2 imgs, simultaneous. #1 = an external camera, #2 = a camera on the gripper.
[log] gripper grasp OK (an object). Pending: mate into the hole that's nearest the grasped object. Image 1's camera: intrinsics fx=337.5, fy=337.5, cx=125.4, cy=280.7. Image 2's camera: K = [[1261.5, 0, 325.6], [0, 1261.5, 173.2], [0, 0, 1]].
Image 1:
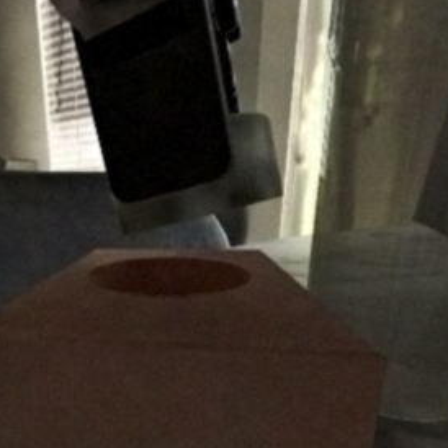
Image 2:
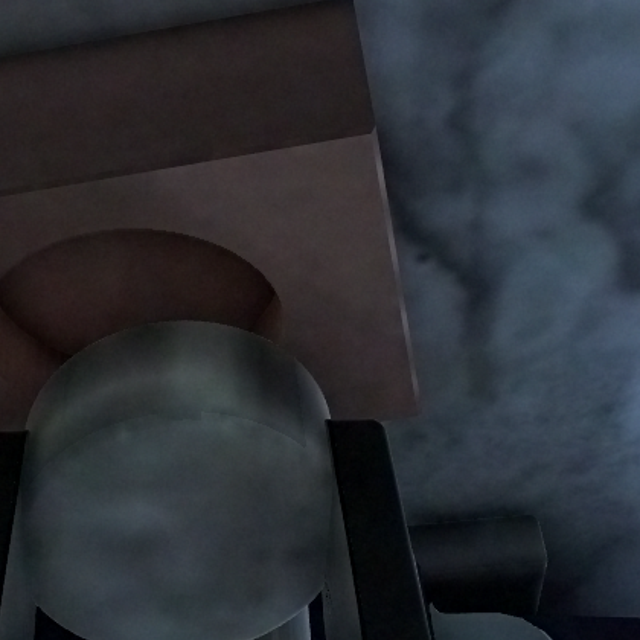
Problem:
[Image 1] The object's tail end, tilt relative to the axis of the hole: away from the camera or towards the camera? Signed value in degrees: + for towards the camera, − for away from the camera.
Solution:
-4
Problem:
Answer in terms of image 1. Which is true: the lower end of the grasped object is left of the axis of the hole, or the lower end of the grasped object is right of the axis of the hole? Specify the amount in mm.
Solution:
right, 7.0 mm
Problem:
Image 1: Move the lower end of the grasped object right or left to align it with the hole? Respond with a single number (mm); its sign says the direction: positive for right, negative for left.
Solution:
-7.0
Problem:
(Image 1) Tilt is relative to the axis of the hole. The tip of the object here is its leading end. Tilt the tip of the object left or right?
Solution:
Left
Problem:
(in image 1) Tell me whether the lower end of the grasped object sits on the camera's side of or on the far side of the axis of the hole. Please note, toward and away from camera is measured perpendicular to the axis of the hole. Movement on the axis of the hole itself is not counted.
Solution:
far side
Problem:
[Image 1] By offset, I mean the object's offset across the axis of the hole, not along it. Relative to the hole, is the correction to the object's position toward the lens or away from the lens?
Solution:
Toward the lens
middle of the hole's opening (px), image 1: x=166, y=272
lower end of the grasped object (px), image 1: x=198, y=217
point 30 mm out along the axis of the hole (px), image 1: x=167, y=134
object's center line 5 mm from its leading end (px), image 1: x=193, y=195
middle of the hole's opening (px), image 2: x=134, y=334
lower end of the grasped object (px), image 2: x=180, y=444
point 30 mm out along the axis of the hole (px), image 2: x=128, y=552
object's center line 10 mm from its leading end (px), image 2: x=181, y=503
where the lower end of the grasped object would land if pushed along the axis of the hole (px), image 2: x=179, y=362
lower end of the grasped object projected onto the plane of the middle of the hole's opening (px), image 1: x=196, y=268
